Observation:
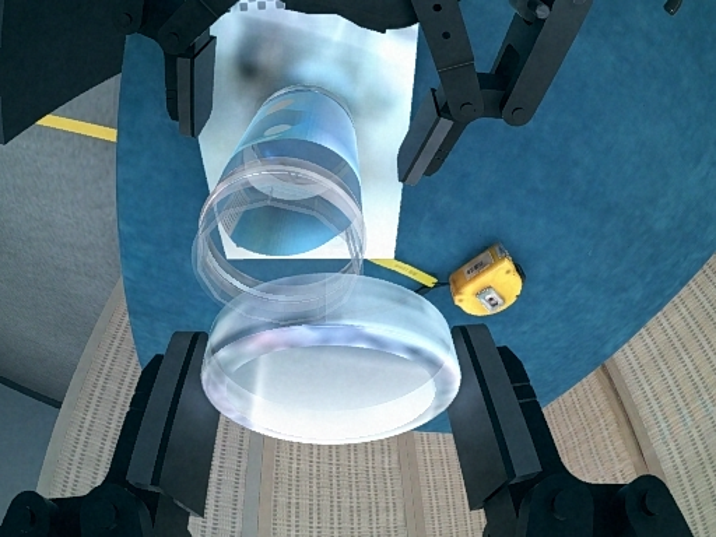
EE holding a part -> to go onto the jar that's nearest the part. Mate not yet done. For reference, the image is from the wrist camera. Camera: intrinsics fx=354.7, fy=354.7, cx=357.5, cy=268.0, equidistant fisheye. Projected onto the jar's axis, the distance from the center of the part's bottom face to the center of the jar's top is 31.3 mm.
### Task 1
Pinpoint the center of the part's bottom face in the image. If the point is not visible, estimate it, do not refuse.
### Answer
(330, 361)
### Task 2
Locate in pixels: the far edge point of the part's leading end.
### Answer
(319, 410)
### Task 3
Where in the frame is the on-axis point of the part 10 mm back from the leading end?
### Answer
(330, 400)
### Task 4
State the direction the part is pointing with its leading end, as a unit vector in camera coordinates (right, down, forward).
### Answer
[-0.05, -0.68, 0.73]
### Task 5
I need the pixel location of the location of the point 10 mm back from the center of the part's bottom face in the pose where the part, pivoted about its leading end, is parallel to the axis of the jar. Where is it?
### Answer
(330, 400)
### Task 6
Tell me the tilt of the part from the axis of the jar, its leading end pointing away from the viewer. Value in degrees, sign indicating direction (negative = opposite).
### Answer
1
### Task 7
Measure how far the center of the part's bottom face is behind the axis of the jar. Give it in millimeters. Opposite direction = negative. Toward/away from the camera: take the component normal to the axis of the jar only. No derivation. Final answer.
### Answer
-4.6
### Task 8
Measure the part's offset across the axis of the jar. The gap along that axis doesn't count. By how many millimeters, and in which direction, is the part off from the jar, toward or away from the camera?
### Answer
4.6 mm toward the camera
